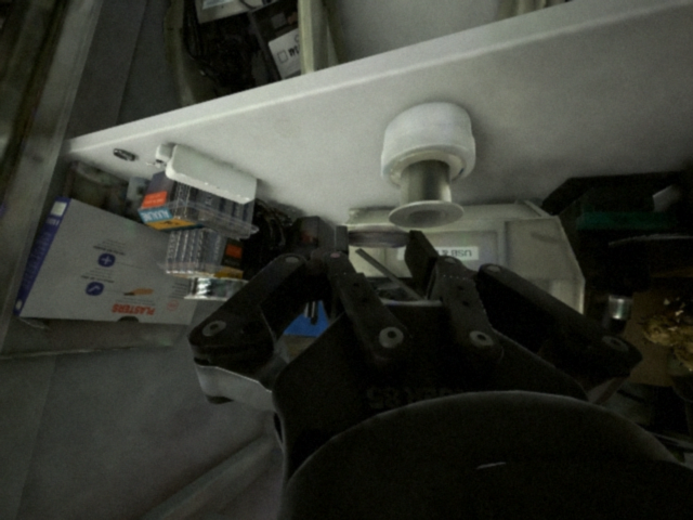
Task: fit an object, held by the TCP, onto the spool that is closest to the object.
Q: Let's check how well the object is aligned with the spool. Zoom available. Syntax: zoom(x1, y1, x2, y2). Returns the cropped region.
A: zoom(260, 70, 550, 360)
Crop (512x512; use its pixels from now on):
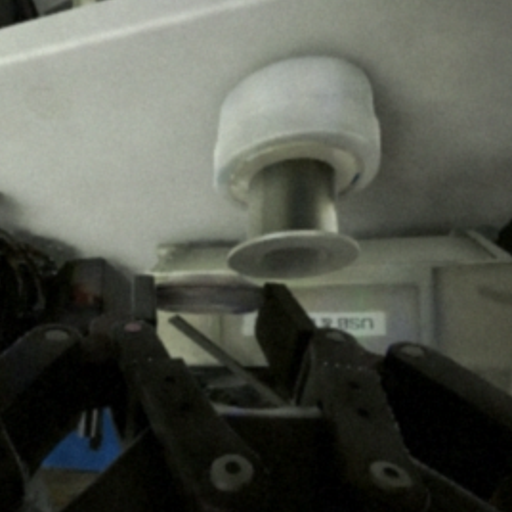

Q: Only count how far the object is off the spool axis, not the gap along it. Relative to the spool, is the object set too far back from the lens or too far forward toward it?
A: Too far back from the lens, 3 mm.

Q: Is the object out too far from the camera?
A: Yes

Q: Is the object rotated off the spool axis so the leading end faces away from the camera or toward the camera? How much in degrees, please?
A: toward, 9 deg

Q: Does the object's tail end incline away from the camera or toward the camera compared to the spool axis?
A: away

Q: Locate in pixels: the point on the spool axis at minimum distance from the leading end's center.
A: (291, 276)

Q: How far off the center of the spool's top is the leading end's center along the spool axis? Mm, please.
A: 6 mm

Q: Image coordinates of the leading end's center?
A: (206, 279)

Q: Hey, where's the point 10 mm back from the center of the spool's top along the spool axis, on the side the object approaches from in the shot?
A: (291, 288)

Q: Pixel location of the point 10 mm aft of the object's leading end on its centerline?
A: (206, 307)

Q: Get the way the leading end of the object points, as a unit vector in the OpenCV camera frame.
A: [0.03, -1.00, 0.04]

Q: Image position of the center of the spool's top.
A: (291, 260)

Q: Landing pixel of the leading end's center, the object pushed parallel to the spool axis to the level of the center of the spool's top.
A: (207, 265)
